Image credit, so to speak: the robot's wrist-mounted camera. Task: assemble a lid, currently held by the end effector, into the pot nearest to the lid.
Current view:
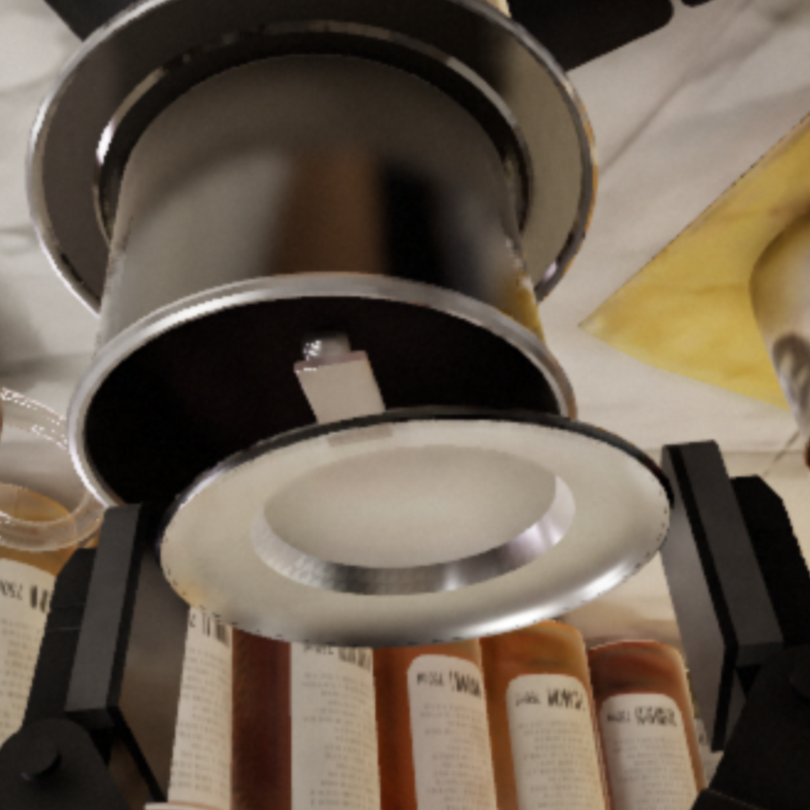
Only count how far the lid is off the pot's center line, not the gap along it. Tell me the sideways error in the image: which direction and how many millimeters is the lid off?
Right, 11.9 mm

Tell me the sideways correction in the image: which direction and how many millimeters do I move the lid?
Left, 11.9 mm

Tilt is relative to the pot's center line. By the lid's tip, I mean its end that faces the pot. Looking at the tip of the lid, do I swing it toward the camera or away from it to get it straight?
Away
